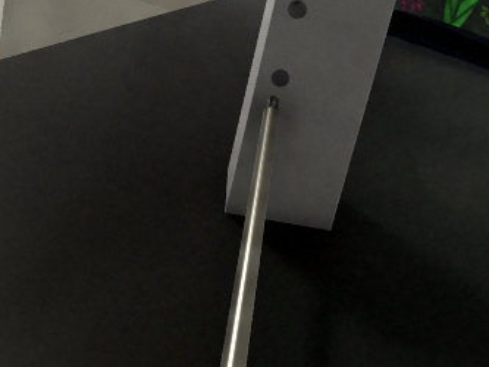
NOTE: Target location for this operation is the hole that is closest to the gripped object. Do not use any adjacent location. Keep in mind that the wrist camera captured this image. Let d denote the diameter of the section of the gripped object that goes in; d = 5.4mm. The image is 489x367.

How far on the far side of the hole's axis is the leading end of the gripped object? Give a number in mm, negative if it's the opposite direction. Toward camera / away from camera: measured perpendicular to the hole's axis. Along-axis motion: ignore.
6

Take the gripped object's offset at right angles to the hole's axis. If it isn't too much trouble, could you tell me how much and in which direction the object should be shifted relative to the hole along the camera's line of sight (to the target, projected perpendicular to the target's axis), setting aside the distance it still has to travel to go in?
6 mm toward the camera

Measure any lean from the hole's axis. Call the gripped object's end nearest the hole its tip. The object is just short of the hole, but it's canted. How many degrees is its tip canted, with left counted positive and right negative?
-6°

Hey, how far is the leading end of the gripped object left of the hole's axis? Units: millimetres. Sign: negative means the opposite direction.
3

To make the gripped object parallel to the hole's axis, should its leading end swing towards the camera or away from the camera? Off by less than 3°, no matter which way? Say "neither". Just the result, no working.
Away

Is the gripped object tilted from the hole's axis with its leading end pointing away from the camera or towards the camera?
Towards

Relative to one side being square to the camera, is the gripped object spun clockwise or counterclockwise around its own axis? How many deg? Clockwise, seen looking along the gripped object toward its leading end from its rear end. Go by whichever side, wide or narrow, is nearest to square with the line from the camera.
3° clockwise
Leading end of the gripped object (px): (273, 96)
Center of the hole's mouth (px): (280, 78)
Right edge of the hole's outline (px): (289, 77)
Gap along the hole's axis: 2 mm
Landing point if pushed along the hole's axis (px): (273, 94)
